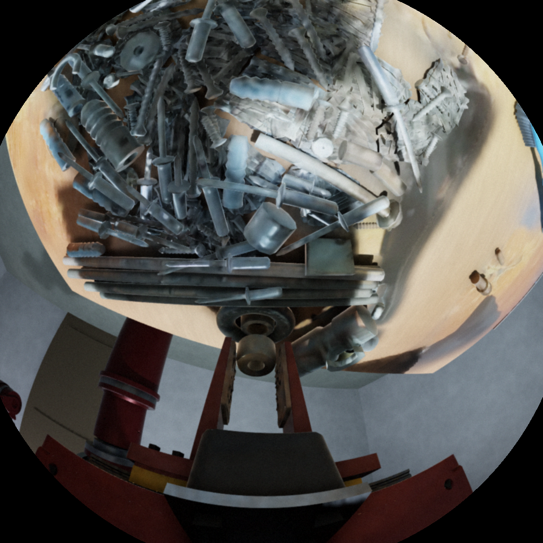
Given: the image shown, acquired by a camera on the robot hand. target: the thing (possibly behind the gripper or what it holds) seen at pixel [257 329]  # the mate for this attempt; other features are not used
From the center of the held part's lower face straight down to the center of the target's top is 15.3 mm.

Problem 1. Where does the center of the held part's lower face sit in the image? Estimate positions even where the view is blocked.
[256, 348]

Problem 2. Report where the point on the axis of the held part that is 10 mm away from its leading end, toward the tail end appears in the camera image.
[256, 360]

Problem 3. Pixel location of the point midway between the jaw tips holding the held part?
[256, 355]

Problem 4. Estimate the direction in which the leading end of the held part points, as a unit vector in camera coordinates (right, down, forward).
[-0.04, -0.39, 0.92]

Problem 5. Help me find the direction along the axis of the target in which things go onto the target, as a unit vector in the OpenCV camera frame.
[-0.01, -0.65, 0.76]

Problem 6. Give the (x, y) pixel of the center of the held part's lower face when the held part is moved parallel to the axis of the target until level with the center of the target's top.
[257, 327]

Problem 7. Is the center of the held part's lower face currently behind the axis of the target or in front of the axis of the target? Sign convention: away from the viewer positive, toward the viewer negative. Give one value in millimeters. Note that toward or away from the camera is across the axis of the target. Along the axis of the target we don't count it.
-2.3

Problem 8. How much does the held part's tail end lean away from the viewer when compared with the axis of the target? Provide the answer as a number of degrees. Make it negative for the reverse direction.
-18

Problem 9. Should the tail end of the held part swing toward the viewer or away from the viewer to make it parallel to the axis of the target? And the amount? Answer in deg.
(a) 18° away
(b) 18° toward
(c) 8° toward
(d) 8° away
a
